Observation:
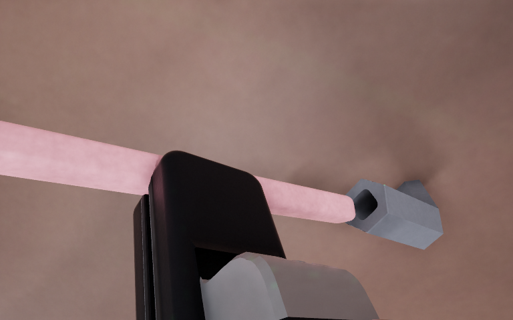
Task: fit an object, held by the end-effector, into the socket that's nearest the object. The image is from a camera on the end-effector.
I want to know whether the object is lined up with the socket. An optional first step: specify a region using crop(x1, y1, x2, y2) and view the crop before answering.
crop(260, 130, 390, 260)
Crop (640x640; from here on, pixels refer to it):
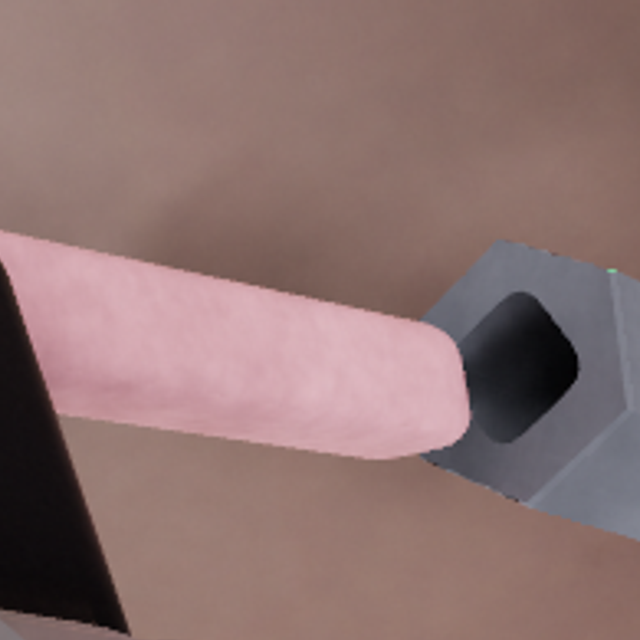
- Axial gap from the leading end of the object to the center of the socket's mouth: 6.0 mm
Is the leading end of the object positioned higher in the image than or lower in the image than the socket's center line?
Lower
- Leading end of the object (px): (429, 397)
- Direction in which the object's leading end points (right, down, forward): [0.75, 0.20, 0.63]
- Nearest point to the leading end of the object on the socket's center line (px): (451, 344)
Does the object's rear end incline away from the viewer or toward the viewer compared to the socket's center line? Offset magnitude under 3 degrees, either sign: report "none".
Toward
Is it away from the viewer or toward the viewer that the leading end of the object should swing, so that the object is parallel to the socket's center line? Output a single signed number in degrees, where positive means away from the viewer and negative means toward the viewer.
-5
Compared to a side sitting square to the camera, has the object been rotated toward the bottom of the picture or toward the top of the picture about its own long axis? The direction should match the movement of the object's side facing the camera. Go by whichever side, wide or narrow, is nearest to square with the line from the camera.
Up
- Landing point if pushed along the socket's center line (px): (489, 417)
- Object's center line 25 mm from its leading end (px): (147, 346)
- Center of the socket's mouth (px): (511, 366)
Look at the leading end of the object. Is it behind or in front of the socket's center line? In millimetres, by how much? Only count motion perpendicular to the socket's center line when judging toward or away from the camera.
Behind, 0.3 mm
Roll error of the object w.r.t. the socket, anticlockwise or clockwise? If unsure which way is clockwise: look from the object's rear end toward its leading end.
Clockwise
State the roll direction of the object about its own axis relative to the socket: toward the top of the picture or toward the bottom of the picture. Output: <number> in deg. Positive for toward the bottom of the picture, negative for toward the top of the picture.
+29
